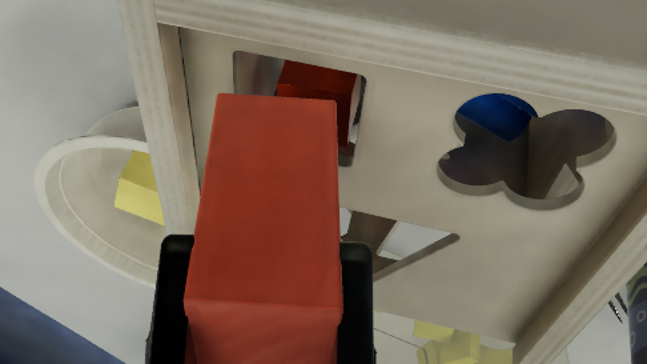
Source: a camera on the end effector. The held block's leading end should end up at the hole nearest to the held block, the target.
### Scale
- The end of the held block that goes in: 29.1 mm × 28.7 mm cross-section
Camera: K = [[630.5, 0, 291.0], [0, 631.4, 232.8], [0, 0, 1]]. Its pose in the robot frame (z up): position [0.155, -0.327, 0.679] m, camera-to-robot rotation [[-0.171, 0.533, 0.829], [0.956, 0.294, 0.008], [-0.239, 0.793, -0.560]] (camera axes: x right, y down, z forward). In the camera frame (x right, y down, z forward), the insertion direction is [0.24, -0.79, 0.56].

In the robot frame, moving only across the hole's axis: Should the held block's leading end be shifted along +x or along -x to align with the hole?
+x
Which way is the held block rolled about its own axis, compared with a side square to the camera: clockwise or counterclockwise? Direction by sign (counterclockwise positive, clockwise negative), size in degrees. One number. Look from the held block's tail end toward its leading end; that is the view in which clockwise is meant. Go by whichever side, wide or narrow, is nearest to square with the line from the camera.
+1
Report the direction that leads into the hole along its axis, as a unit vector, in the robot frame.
[0.00, 0.00, -1.00]
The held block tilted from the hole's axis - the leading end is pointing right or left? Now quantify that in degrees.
11° left
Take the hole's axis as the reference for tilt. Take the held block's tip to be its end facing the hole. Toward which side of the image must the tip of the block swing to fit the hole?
Right
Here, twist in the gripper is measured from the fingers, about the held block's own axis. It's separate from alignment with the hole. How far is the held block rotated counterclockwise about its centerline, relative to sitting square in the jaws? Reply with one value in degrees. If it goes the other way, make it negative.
-1
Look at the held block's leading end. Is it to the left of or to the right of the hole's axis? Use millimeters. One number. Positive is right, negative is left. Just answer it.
-3
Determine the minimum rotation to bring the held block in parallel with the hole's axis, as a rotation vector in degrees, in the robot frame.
[11, 7, 0]
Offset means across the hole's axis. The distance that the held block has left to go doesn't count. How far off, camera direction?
2 mm too close to the camera.
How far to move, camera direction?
2 mm away from the camera.
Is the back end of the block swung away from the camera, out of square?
No
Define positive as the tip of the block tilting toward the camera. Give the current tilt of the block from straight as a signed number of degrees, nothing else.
-8
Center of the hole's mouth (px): (296, 113)
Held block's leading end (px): (275, 140)
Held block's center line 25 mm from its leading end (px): (270, 213)
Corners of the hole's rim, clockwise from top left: (231, 48), (367, 75), (351, 168), (236, 144)
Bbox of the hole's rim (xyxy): [231, 48, 367, 168]
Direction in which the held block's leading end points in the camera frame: [0.03, -0.76, 0.64]
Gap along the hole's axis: 14 mm
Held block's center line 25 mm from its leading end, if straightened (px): (247, 216)
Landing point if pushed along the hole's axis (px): (288, 104)
